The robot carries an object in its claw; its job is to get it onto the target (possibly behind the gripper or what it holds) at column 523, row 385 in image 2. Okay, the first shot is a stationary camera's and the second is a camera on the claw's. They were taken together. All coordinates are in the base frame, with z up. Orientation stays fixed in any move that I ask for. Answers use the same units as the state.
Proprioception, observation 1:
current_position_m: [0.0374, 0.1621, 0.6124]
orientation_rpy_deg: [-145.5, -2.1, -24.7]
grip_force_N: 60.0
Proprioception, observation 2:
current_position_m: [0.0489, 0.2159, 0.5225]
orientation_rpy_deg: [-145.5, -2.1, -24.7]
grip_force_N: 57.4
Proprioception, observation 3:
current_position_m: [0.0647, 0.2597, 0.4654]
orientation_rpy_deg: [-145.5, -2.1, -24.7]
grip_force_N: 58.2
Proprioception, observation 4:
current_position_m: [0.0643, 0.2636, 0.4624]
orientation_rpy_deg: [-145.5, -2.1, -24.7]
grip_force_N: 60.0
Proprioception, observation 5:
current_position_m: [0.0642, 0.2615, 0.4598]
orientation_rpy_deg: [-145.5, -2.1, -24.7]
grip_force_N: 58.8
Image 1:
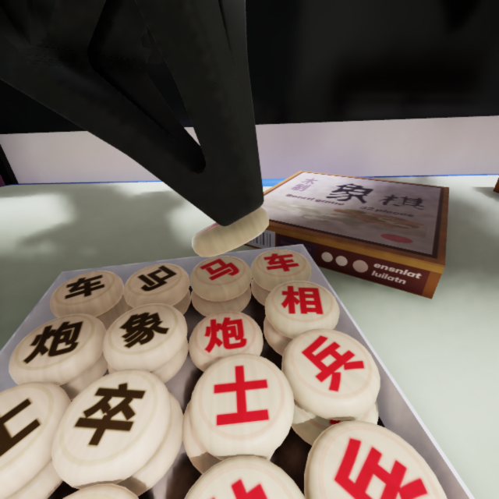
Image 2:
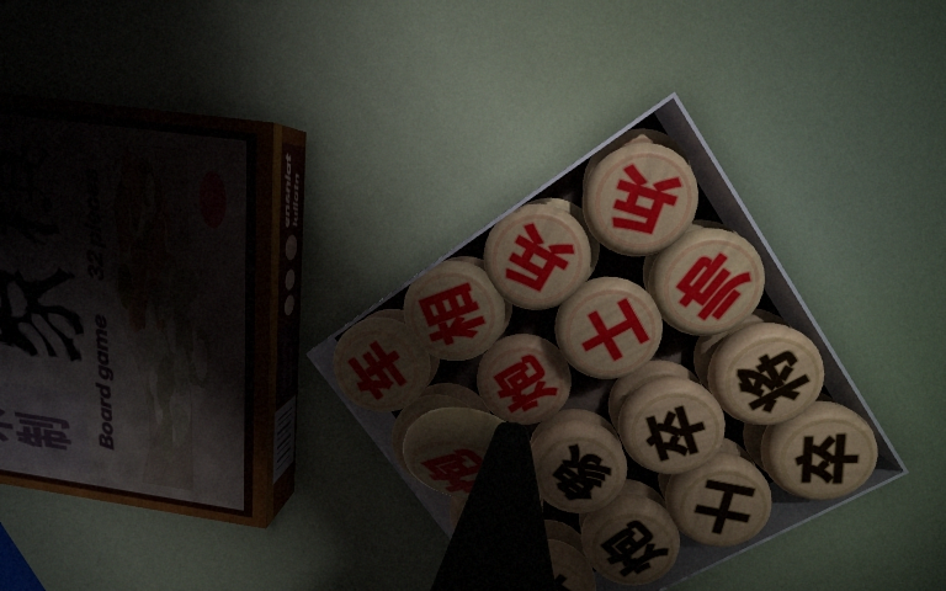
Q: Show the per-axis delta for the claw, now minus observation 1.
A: [0.0268, 0.0994, -0.1526]
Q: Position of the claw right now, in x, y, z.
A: [0.0642, 0.2615, 0.4598]
